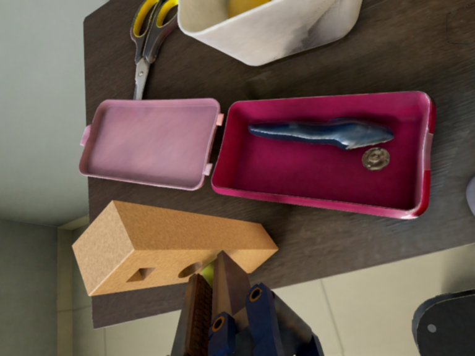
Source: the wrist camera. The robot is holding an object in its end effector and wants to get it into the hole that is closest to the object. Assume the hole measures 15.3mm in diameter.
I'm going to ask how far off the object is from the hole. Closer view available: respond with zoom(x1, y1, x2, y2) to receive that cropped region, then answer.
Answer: zoom(150, 200, 260, 310)
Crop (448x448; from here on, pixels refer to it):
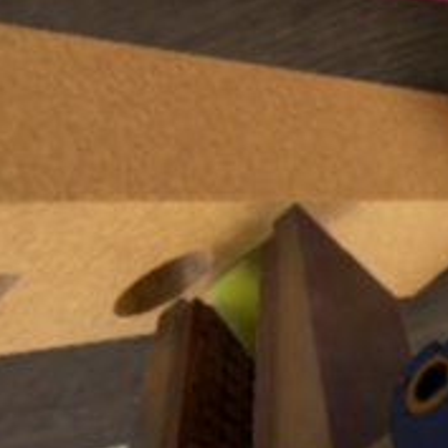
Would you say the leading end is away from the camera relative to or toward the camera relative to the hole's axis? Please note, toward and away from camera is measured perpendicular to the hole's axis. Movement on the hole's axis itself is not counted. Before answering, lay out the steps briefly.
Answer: Leading end at [239, 261], hole at [164, 284]
Gap along the axis ≈ 2.3 mm
Pushed straight in, it lands at [232, 248]
Its miss has a component of 4.2 px away from the camera
Scale that way ≈ 2.31 px/mm
Offset = 4.2 / 2.31 = 1.8 mm
Final answer: Away
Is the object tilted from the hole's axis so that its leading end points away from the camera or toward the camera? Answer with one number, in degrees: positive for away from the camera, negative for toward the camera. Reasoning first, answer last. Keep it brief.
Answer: If it were straight, the object would be seen about 72° from end-on
It's seen about 86° from end-on
Its rear end leans 86 - 72 = 14° away from the camera, so its leading end points toward the camera
Final answer: -14
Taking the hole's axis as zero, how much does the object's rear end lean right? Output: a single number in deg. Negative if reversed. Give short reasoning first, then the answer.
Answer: Leading end at [239, 261]
10 mm back along its center line: [281, 319]
If it were straight, that would be at [274, 321]
The difference has a component of 8.3 px right
At about 7.32 px/mm, that's 8.3 / 7.32 = 1.1 mm
Its rear end leans asin(1.1 / 10) = 6° that way, so its leading end points left
Final answer: 6
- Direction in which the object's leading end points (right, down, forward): [-0.61, -0.76, 0.22]
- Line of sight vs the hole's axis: 71°
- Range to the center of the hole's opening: 18.4 cm
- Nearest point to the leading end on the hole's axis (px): [171, 298]
